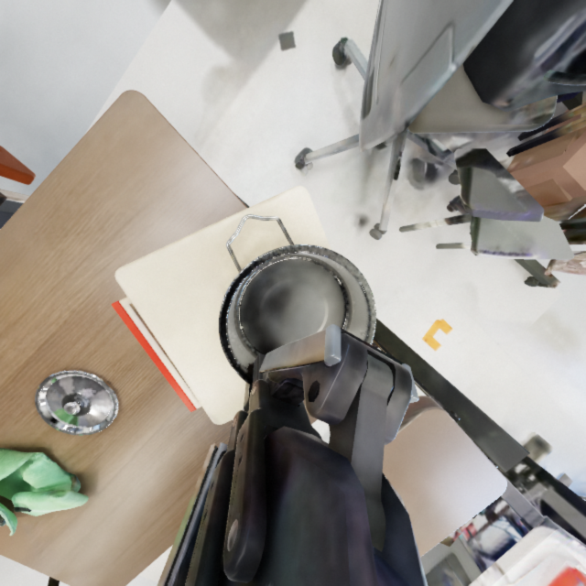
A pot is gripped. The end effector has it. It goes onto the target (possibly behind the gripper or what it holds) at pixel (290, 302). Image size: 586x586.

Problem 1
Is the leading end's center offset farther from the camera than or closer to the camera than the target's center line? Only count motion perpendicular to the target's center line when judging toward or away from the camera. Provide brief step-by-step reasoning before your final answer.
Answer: Leading end at (294, 312), target at (290, 302)
Gap along the axis ≈ 3.1 mm
Pushed straight on, it lands at (293, 311)
Its miss has a component of 9.5 px farther from the camera
Scale that way ≈ 1.24 px/mm
Offset = 9.5 / 1.24 = 7.7 mm
Final answer: farther

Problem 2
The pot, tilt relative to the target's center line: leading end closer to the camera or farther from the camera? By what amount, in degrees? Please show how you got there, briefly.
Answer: Leading end at (294, 312)
30 mm back along its center line: (301, 326)
If it were straight, that would be at (299, 326)
The difference has a component of 0.1 px closer to the camera
At about 1.5 px/mm, that's 0.1 / 1.5 = 0.1 mm
Its back end leans asin(0.1 / 30) = 0° that way
Final answer: 0°

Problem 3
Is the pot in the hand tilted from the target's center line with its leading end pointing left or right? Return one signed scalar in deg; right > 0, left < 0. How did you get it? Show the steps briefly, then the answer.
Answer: Leading end at (294, 312)
30 mm back along its center line: (301, 326)
If it were straight, that would be at (299, 326)
The difference has a component of 2.6 px right
At about 1.6 px/mm, that's 2.6 / 1.6 = 1.6 mm
Its back end leans asin(1.6 / 30) = 3° that way, so its leading end points left
Final answer: -3

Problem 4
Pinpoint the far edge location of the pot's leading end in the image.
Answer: (310, 360)

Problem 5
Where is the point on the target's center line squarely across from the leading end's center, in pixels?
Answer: (290, 303)
